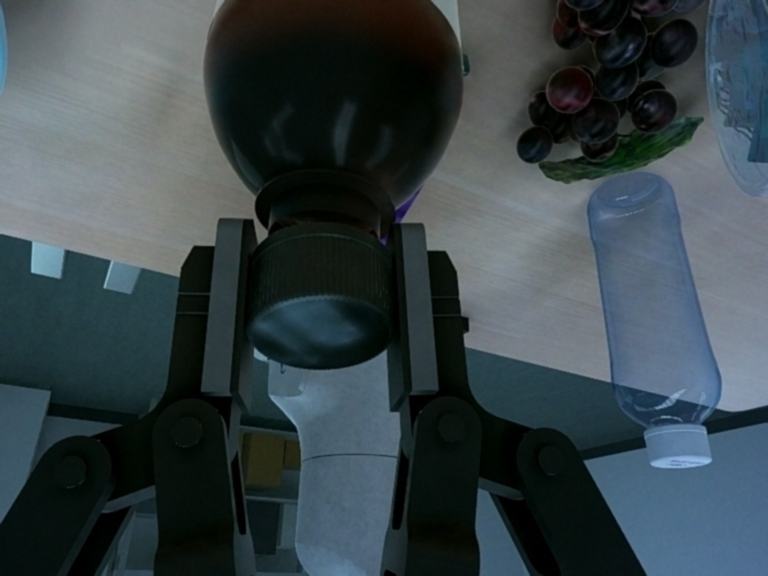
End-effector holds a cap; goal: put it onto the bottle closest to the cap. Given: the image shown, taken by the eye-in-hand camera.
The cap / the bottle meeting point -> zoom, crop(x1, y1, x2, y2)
crop(280, 150, 540, 410)
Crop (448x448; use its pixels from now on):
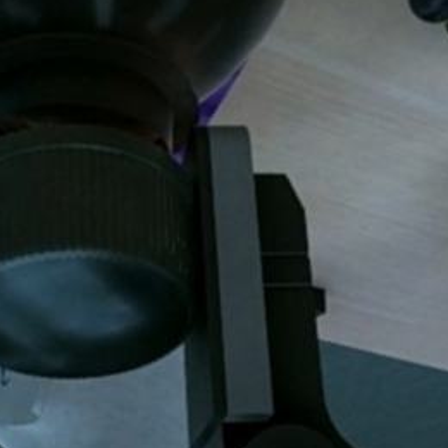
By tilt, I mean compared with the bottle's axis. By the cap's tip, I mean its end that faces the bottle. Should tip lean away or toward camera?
toward
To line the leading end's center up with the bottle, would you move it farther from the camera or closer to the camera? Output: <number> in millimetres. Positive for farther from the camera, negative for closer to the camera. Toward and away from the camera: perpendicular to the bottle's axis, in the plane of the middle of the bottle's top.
-0.2
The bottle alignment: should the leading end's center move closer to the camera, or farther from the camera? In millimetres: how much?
Closer, 0.2 mm
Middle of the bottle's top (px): (79,114)
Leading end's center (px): (73,204)
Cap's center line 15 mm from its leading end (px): (72,305)
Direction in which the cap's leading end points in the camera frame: [-0.06, -0.82, 0.58]
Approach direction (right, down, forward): [0.02, -0.89, 0.45]
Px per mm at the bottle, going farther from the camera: 4.2
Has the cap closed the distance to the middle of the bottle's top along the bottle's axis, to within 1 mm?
No
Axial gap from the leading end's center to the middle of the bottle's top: 13.5 mm
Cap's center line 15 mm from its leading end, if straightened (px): (65,314)
